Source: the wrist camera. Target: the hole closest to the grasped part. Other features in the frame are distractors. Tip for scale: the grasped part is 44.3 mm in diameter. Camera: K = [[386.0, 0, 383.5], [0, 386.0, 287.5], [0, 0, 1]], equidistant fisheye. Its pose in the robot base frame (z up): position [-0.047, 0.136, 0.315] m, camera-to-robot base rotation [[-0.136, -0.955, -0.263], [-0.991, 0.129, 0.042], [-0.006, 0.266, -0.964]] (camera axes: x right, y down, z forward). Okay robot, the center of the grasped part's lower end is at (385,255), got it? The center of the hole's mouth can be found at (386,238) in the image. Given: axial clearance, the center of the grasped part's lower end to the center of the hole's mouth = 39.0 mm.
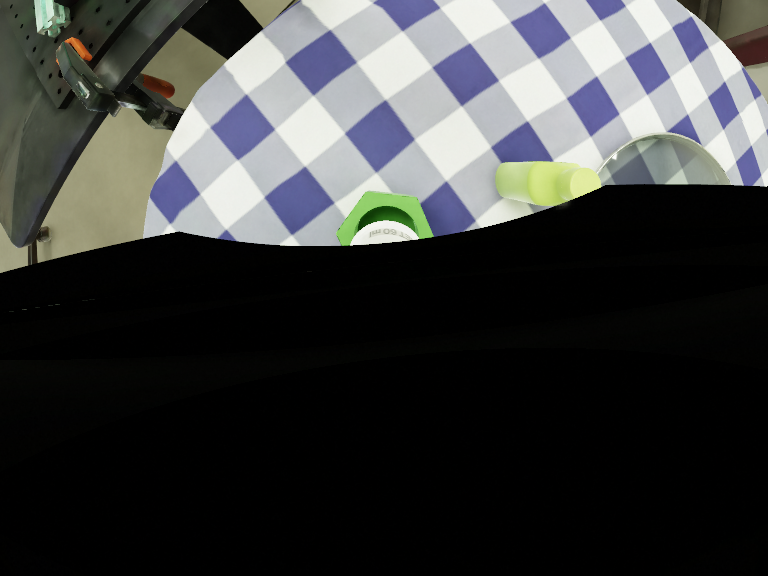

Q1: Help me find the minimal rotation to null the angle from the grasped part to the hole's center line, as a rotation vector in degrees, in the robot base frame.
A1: [1, 14, 0]
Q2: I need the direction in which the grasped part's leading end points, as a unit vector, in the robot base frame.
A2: [0.24, -0.02, -0.97]
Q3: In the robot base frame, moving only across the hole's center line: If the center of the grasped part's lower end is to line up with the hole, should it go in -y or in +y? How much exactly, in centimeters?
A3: 0.09 cm -y
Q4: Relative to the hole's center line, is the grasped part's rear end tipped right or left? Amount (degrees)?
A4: 1° right
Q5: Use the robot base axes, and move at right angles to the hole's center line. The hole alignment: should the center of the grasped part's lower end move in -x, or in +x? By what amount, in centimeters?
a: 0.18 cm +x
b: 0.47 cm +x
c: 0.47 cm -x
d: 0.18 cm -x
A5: b
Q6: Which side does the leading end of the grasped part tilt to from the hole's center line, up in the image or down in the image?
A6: up
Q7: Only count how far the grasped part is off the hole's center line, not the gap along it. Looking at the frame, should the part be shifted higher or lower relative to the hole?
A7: Higher
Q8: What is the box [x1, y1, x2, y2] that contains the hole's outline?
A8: [353, 205, 419, 270]
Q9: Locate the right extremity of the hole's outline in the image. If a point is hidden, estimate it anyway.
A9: (419,238)
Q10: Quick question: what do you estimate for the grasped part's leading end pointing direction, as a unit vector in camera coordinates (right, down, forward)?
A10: [-0.01, -0.49, 0.87]
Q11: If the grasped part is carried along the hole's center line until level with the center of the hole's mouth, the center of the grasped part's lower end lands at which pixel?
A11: (386,245)
